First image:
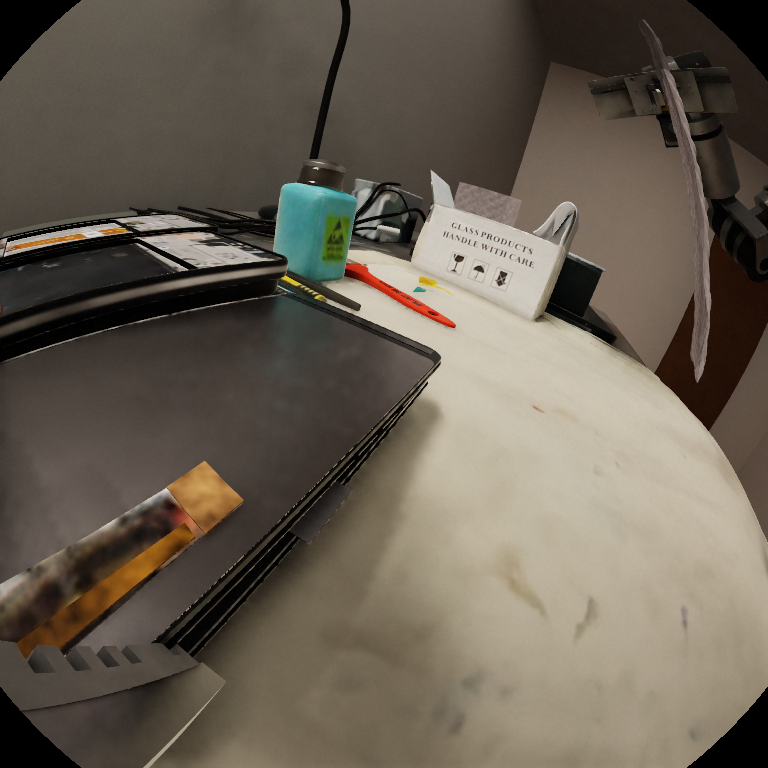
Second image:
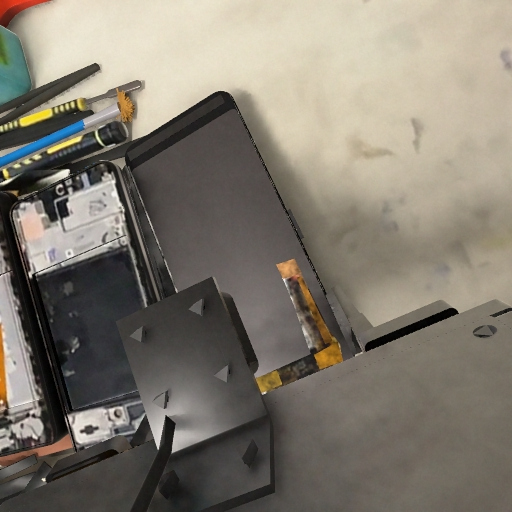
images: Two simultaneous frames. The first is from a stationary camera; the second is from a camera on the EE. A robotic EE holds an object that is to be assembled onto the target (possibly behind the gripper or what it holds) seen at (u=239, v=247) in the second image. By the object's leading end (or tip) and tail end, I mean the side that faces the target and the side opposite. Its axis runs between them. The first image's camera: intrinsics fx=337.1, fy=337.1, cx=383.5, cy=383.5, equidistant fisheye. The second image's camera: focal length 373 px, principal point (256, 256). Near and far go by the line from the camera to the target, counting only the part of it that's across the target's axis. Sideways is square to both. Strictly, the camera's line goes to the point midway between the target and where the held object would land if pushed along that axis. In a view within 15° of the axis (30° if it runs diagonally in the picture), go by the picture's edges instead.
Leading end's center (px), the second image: (227, 246)
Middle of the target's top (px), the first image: (218, 429)
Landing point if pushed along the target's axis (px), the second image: (233, 246)
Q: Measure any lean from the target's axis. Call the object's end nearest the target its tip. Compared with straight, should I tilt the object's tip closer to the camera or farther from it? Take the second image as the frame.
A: Farther from the camera.
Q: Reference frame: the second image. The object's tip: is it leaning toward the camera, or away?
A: toward
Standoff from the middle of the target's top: 10.7 mm
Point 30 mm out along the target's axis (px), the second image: (220, 245)
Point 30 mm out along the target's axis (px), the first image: (219, 310)
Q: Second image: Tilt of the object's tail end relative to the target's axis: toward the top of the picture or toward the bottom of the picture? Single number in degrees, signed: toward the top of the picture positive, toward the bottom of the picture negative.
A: 4
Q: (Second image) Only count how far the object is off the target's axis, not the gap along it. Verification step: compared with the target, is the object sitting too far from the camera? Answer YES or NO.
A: YES
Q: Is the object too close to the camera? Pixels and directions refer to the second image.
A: No.
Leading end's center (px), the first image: (215, 384)
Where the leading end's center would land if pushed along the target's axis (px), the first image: (216, 420)
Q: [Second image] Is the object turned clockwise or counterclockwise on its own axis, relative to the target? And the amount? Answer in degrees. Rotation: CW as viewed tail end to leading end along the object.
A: 0°
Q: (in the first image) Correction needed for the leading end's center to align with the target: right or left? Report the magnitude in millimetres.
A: Right, 0.5 mm
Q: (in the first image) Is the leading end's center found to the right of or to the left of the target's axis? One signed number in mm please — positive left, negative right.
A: 0.5
